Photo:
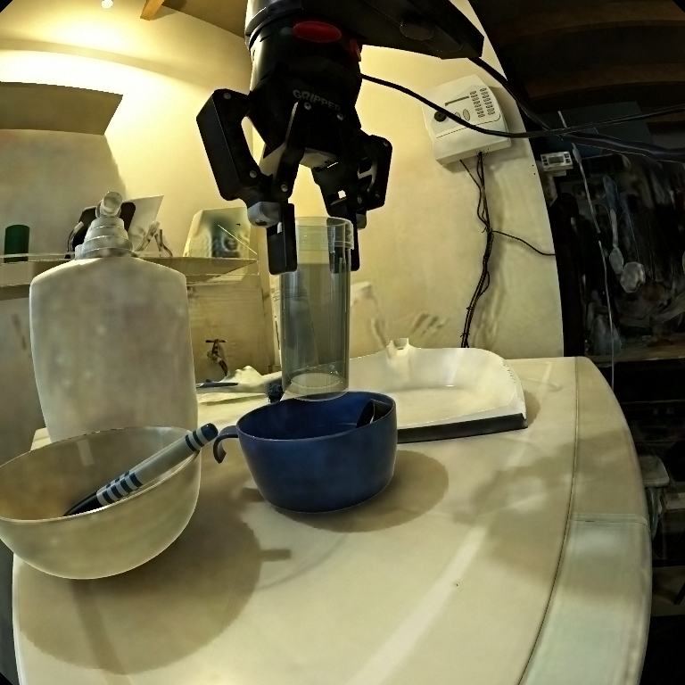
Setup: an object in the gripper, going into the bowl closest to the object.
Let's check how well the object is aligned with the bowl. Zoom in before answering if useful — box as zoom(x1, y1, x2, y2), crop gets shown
zoom(160, 140, 520, 500)
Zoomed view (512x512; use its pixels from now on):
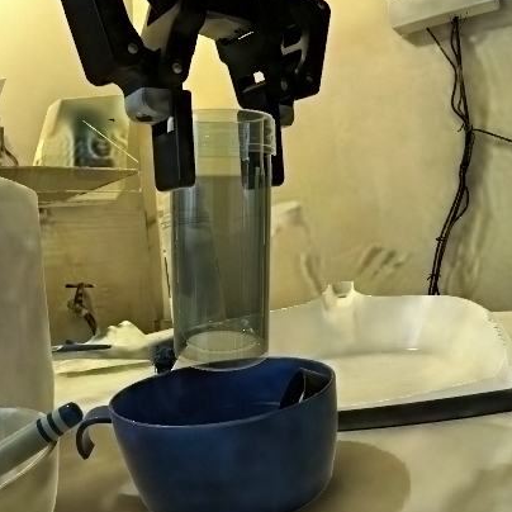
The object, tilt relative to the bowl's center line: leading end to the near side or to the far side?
far side
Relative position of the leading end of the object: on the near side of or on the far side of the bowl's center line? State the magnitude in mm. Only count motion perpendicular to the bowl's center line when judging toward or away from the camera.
Hard to tell from this view: somewhere between 14 mm to the near side and 3 mm to the near side. A closer look or another angle would help.
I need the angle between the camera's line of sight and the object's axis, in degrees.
69°
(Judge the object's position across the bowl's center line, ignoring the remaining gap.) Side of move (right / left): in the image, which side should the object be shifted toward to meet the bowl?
Left
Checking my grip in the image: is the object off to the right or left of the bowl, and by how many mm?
Right, 3 mm
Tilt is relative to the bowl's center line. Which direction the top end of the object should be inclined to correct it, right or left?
It should be inclined to the left.
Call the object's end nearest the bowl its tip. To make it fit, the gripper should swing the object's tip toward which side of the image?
Right
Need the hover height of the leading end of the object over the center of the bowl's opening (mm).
16 mm
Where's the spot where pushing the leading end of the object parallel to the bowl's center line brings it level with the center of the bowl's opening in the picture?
[226, 387]
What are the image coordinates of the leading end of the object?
[221, 354]
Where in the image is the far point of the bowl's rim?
[217, 361]
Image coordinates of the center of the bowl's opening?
[220, 384]
